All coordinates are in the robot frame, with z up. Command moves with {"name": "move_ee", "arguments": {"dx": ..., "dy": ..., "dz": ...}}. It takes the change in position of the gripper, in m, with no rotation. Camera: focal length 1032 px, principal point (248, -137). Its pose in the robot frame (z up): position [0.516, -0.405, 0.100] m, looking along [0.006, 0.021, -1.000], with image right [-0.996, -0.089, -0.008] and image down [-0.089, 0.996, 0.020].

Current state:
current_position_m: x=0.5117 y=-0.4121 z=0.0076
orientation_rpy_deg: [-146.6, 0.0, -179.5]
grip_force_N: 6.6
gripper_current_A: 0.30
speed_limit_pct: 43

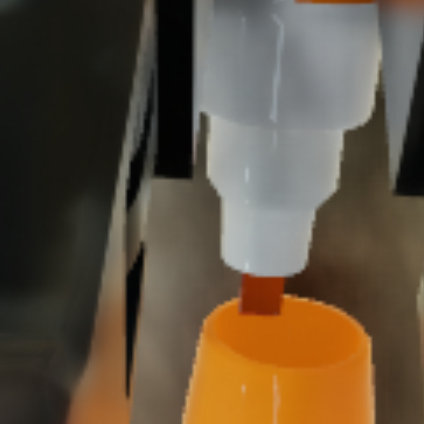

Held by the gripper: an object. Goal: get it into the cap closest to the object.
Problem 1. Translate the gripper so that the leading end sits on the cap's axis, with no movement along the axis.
{"name": "move_ee", "arguments": {"dx": -0.0027, "dy": 0.0000, "dz": -0.0018}}
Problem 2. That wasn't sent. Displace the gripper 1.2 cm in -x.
{"name": "move_ee", "arguments": {"dx": -0.0120, "dy": 0.0000, "dz": 0.0000}}
